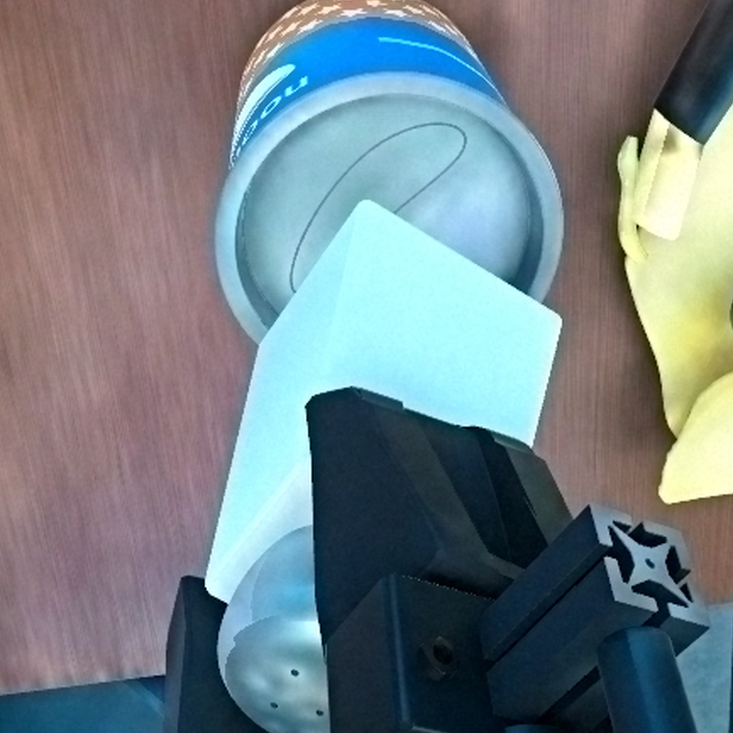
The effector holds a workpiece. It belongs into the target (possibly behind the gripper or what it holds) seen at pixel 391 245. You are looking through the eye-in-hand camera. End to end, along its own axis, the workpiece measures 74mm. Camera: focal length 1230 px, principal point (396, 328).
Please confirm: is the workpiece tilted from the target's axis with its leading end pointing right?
yes
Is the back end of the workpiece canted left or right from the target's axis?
left
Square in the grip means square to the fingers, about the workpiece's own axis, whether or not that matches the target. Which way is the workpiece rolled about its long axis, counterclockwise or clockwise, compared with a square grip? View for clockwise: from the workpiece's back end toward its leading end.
clockwise
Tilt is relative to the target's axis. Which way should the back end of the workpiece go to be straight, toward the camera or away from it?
Toward the camera, by 3°.
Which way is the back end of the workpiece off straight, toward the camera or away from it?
Away from the camera, by 3°.
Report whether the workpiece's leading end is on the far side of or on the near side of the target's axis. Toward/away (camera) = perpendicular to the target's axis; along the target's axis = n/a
near side
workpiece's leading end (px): (407, 330)
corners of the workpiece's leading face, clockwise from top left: (365, 191), (566, 315), (444, 451), (257, 345)
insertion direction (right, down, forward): [-0.11, -0.48, 0.87]
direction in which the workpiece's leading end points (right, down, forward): [0.14, -0.56, 0.81]
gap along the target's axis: 41 mm
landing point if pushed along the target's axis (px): (381, 226)
